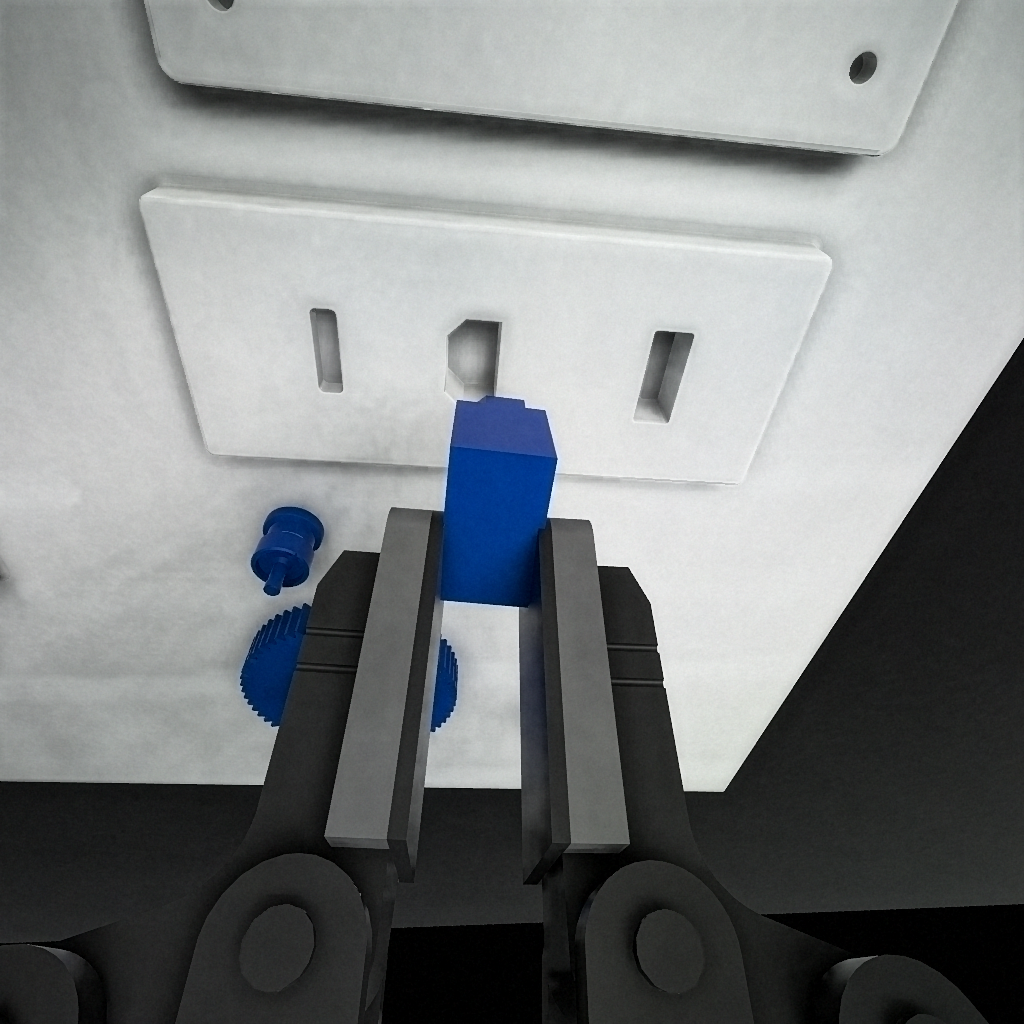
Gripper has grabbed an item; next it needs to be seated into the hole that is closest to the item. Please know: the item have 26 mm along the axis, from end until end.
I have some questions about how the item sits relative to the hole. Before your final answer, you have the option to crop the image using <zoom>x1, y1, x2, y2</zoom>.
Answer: <zoom>300, 190, 770, 660</zoom>
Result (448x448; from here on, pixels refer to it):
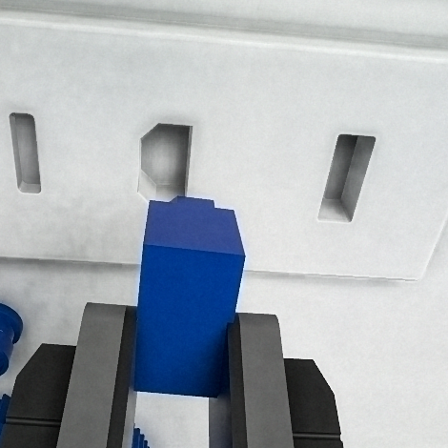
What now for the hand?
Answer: Swing the item's rear end 11 degrees away from the camera, pivoting on its leading end. Shift the item 3.7 mm left. Then push it straight in.
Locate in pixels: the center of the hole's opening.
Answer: [164, 169]
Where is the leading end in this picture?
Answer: [183, 245]
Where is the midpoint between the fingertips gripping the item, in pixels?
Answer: [175, 390]
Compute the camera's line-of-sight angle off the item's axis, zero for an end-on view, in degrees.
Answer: 23 degrees
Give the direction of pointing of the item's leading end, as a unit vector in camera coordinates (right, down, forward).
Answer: [-0.03, -0.48, 0.88]
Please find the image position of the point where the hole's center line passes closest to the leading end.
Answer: [160, 245]
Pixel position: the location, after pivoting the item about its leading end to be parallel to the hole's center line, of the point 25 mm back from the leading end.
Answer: [183, 351]
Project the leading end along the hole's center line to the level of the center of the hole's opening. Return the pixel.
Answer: [182, 169]
